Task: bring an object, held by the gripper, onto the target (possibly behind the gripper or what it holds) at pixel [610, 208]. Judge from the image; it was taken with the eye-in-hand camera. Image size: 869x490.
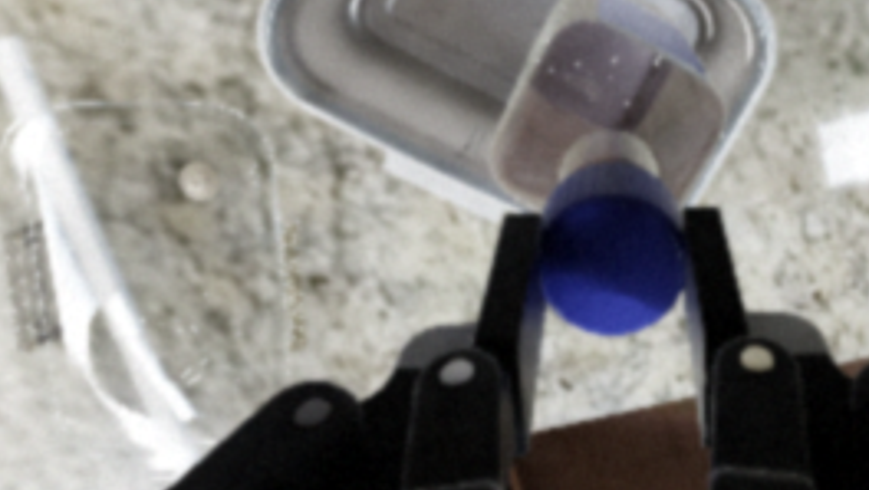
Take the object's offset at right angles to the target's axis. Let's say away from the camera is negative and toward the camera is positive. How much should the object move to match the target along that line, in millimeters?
-2 mm

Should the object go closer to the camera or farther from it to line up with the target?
Farther

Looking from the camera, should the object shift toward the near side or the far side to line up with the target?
Far side
